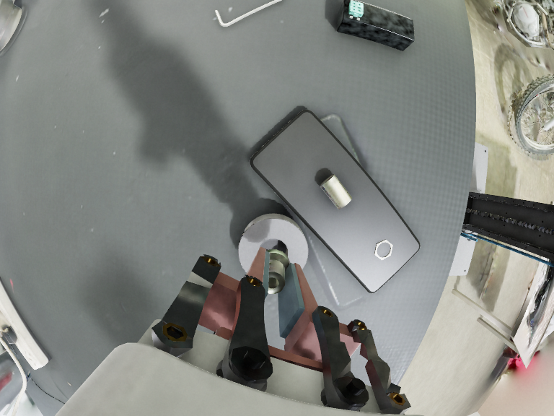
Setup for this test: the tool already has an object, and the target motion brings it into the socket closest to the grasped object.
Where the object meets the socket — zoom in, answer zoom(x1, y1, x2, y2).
zoom(210, 210, 310, 310)
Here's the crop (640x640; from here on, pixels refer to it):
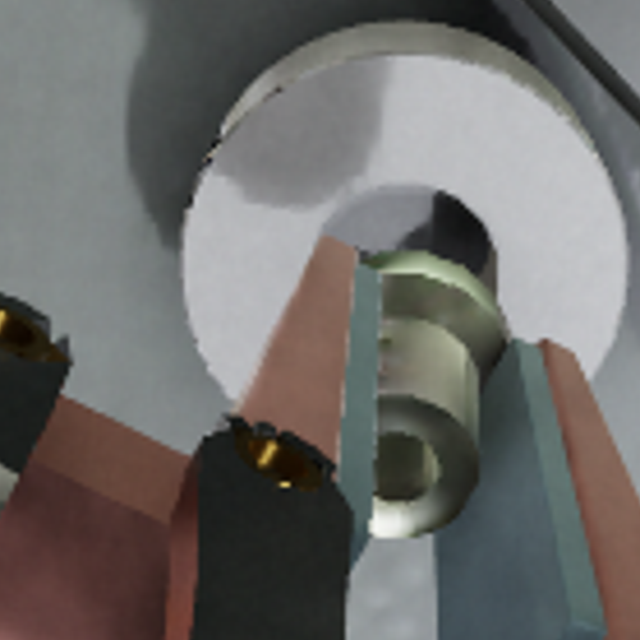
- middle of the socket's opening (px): [404, 274]
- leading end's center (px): [405, 351]
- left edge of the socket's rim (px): [307, 277]
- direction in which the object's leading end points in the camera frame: [0.03, -0.19, 0.98]
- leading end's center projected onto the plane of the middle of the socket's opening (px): [403, 263]
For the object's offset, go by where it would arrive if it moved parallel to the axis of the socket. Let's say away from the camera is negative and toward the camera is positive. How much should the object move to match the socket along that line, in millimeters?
-1.5 mm
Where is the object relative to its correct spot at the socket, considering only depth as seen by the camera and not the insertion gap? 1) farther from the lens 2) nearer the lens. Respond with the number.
2
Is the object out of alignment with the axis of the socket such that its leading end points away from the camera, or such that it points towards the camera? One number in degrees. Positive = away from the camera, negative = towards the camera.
-3
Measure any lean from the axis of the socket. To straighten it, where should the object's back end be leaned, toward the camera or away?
It should be leaned toward the camera.
